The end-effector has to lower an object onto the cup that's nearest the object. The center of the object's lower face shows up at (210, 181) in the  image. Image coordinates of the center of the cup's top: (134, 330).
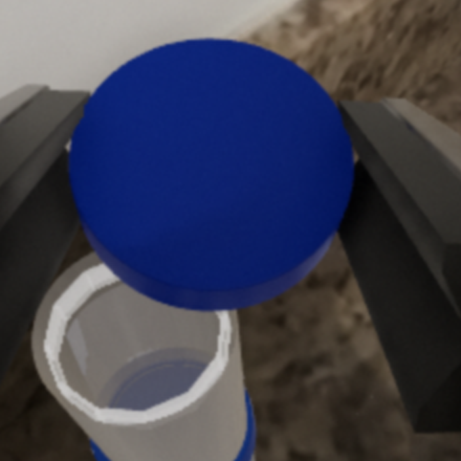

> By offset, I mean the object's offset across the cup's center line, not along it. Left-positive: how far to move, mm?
21 mm
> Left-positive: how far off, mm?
-21 mm
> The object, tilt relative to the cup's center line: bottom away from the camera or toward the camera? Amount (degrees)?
away, 15°
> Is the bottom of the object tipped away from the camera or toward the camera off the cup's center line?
away
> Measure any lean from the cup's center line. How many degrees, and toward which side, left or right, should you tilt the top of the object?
4 degrees, left
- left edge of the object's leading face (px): (78, 214)
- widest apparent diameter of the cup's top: 186 px
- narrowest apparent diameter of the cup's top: 159 px
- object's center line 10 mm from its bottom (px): (211, 152)
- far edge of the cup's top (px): (116, 256)
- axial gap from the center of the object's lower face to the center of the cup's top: 40 mm
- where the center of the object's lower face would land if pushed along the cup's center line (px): (231, 301)
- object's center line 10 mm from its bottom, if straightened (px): (203, 141)
